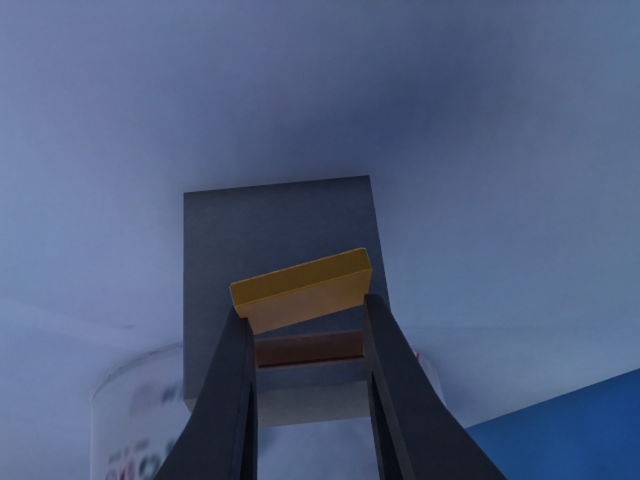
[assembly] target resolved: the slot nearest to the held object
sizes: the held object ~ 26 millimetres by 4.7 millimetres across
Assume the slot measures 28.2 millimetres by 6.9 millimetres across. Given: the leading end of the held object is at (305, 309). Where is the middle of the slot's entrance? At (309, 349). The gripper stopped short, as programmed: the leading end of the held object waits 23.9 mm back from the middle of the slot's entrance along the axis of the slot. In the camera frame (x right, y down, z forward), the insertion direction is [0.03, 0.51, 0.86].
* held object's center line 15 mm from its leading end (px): (302, 291)
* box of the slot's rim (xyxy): [251, 330, 369, 369]
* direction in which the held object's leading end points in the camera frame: [0.01, 0.32, 0.95]
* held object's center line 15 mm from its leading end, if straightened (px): (302, 277)
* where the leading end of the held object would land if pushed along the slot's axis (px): (310, 351)

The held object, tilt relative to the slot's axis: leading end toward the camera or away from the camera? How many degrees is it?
12° away

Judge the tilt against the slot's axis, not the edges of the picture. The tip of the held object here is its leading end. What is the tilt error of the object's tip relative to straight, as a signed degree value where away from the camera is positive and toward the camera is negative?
+12°

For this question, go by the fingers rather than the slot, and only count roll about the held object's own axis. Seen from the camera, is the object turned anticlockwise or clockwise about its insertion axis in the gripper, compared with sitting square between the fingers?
Anticlockwise

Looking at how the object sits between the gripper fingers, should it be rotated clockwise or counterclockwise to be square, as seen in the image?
Clockwise

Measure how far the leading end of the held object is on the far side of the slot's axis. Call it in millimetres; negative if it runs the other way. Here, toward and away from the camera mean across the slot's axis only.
-0.4

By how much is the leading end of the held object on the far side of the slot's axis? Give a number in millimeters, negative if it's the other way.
-0.4

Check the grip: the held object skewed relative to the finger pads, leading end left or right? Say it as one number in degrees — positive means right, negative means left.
2

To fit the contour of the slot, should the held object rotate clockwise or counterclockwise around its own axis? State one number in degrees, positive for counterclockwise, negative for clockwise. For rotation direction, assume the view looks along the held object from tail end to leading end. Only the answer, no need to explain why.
-10

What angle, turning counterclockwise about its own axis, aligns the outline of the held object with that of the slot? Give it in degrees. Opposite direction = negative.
-10
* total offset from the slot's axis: 0.4 mm
